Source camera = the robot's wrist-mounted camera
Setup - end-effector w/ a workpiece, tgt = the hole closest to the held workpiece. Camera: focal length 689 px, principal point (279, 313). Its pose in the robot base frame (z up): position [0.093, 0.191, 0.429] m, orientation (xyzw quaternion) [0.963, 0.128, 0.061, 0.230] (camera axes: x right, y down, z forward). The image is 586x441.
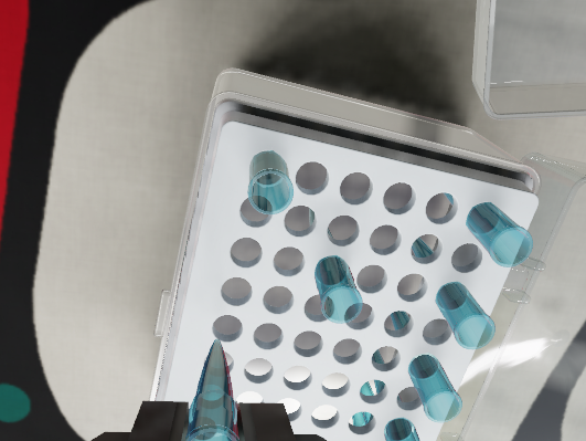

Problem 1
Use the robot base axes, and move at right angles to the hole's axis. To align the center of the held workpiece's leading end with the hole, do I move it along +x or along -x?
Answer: +x

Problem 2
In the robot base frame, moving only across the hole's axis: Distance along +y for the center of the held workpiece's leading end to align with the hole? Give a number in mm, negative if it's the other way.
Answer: 0.5

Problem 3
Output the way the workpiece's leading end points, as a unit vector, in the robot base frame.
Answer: [0.06, -0.27, -0.96]

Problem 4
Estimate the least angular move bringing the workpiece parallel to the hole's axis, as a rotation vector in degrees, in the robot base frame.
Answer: [16, 3, 0]

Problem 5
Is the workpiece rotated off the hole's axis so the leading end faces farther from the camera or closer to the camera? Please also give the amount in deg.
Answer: 16° farther

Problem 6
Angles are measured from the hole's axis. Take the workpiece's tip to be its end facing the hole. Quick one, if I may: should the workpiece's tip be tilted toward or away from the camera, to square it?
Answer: Toward
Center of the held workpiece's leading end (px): (217, 341)
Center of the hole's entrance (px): (227, 328)
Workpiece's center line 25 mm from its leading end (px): (215, 369)
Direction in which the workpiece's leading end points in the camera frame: [-0.08, -0.19, 0.98]
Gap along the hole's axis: 6.8 mm
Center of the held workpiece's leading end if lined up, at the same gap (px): (227, 342)
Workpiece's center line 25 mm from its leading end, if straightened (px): (214, 400)
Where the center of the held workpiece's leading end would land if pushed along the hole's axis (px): (217, 328)
